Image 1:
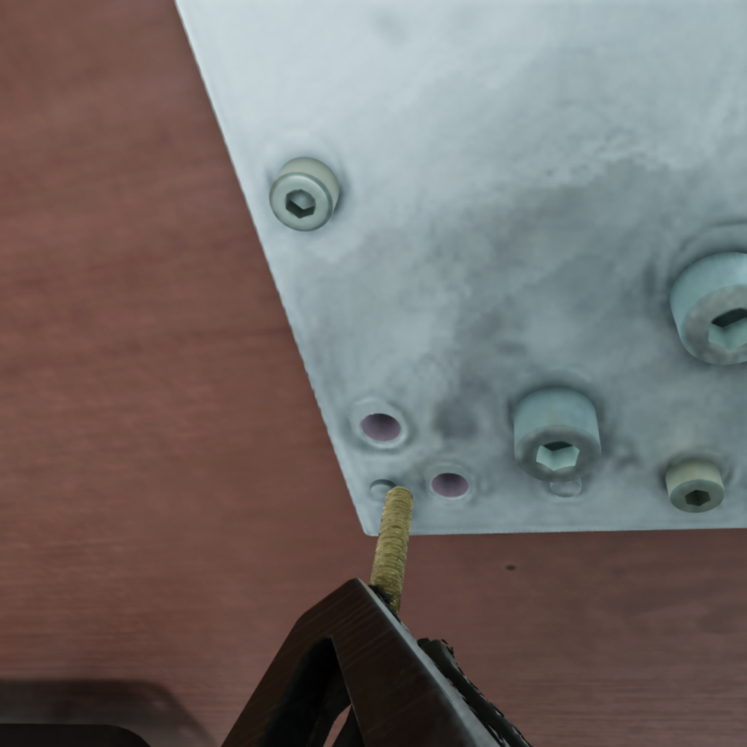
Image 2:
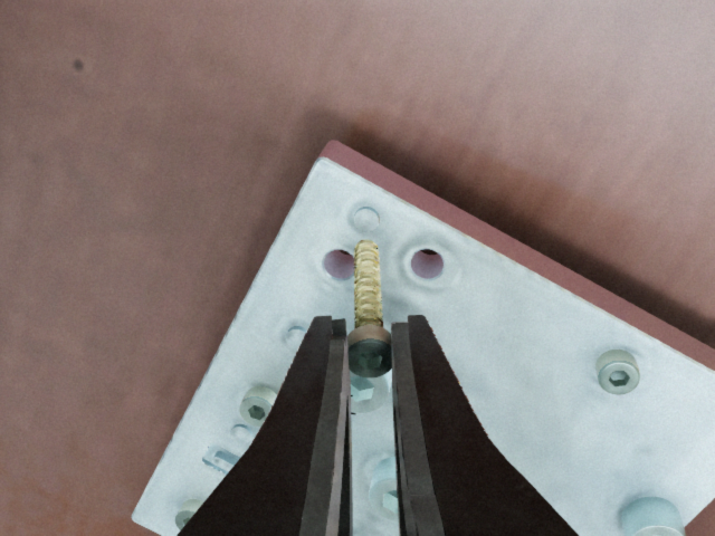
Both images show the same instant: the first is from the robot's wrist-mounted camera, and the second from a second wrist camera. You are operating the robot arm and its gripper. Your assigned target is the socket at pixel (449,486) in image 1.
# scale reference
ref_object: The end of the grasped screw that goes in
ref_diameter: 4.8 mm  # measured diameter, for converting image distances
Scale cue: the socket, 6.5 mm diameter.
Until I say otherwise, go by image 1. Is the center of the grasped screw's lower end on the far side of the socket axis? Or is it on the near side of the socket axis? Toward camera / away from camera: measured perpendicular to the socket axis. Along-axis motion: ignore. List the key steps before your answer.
Image 1: leading end at (400, 494), socket at (449, 486)
Image 2: leading end at (366, 246), socket at (339, 265)
Let g be the gap along the axis, d the offset away from image 1's camera, and s the offset to the right in image 1
s ≈ -8.5 mm
In image 1 it looks 2.0 mm out along the axis: 0.76 g + 0.65 d + 0.03 s = 2.0
In image 2 it looks 3.5 mm across the axis (right is positive): -0.94 d - 0.34 s = 3.5
Solving: g = 3.5 mm, d = -0.6 mm
=> near side
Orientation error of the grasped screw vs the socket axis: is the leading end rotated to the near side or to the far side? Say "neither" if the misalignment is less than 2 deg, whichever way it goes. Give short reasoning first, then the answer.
Leading end at (400, 494)
20 mm back along its center line: (386, 577)
If it were straight, that would be at (386, 596)
The difference has a component of 15.5 px to the near side
At about 3.71 px/mm, that's 15.5 / 3.71 = 4.2 mm
Its back end leans asin(4.2 / 20) = 12° that way, so its leading end points to the far side
=> far side
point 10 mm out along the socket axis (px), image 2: (330, 287)
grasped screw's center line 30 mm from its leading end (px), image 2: (369, 343)
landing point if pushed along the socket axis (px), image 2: (368, 239)
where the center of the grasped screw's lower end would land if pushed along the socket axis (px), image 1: (402, 478)
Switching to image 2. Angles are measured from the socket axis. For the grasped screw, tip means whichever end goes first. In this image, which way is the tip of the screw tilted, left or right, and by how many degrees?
Left, 11 degrees
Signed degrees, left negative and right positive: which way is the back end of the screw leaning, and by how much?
+11°
